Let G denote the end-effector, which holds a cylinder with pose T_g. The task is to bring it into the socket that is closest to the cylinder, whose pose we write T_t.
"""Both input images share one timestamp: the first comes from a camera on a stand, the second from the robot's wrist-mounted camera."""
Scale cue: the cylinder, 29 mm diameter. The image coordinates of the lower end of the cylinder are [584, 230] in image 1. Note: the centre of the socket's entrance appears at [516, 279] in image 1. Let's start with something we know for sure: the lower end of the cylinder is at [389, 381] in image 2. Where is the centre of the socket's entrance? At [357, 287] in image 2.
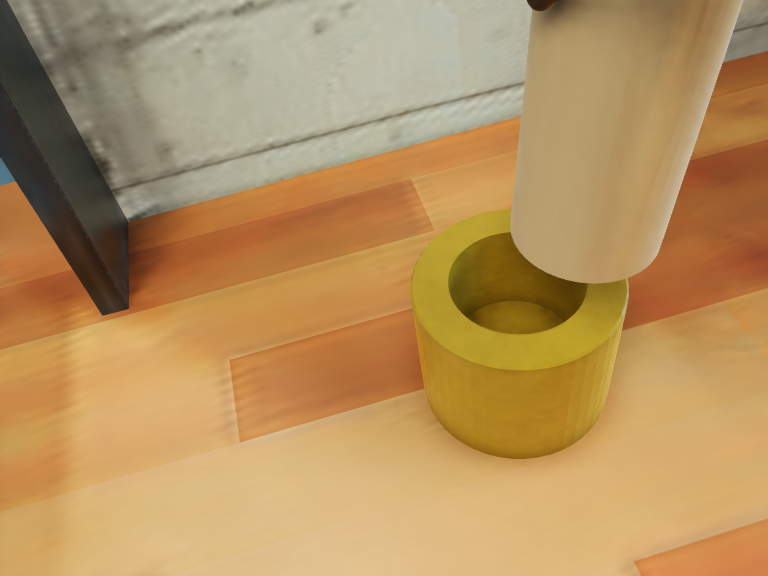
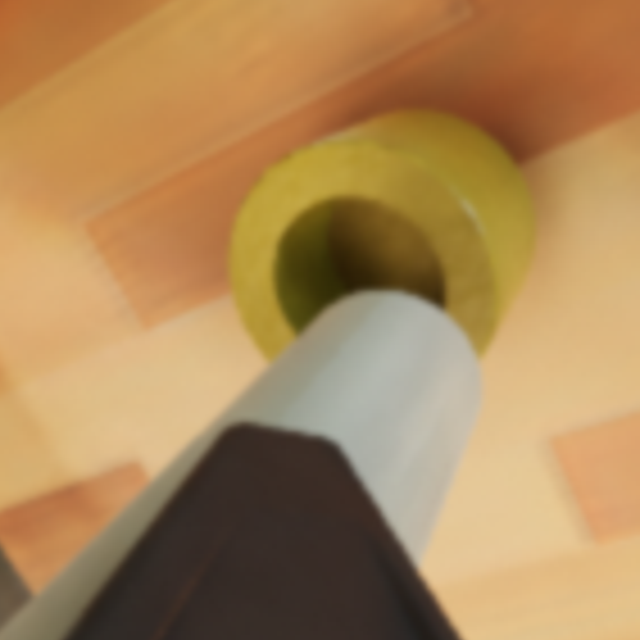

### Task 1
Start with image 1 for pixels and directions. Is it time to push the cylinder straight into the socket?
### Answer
Not yet. Tilt the cylinder's back end 3 degrees left, pivoting on its leading end. Shift the cylinder 13.3 mm left and 6.3 mm away from the camera. Then slide it straight in.
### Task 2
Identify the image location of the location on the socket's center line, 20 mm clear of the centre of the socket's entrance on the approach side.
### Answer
[518, 217]
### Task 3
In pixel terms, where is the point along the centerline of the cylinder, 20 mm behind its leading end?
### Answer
[601, 148]
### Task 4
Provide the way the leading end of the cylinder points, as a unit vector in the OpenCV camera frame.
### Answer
[0.07, 0.66, 0.75]
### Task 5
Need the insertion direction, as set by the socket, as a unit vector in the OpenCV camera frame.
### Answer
[0.12, 0.66, 0.74]
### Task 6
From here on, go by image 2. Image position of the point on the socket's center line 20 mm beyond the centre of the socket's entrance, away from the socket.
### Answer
[314, 326]
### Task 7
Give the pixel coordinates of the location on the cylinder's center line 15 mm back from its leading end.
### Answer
[362, 423]
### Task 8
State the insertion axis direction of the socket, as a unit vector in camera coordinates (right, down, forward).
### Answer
[0.26, -0.42, 0.87]
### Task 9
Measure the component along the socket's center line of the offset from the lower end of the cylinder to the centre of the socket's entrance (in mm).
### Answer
23.4
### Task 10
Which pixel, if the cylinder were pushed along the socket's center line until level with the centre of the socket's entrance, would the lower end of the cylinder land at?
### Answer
[430, 328]
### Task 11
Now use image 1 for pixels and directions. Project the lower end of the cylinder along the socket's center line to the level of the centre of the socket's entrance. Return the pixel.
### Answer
[574, 305]
